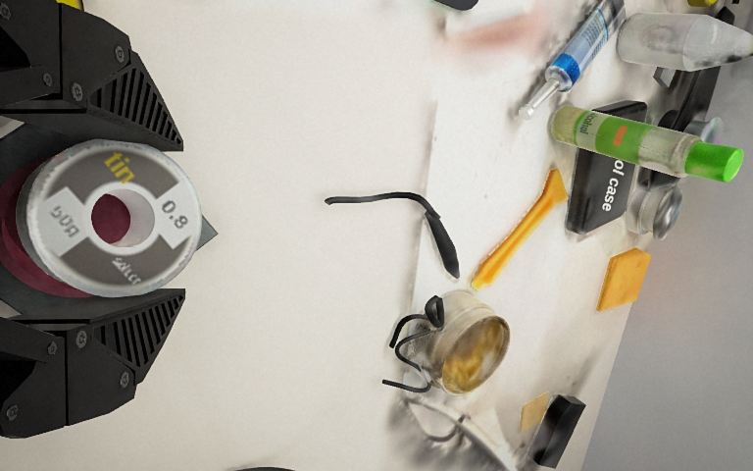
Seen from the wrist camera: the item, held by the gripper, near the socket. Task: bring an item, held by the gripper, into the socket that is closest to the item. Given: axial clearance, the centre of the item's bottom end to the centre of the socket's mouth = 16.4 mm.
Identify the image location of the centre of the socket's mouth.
(86, 228)
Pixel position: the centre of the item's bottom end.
(102, 219)
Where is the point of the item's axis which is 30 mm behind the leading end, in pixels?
(124, 219)
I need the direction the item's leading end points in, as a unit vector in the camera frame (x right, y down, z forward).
[-0.67, -0.04, 0.74]
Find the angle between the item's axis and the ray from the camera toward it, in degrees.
13 degrees
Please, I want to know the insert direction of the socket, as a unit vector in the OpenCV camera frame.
[-0.54, -0.36, 0.76]
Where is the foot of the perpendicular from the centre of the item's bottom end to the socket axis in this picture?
(90, 242)
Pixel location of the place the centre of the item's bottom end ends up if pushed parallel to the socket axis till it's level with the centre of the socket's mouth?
(97, 206)
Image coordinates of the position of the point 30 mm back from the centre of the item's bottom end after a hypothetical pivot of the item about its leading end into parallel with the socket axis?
(112, 247)
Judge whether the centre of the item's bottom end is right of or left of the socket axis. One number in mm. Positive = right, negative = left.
6.6
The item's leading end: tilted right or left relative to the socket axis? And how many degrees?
left, 12 degrees
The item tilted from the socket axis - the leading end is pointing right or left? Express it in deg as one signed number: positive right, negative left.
-12
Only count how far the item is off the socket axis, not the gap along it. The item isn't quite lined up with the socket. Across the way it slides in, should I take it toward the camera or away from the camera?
away
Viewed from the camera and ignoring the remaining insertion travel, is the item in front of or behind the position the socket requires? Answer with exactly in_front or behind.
in_front
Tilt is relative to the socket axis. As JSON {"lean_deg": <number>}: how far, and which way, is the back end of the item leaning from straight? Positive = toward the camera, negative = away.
{"lean_deg": 16}
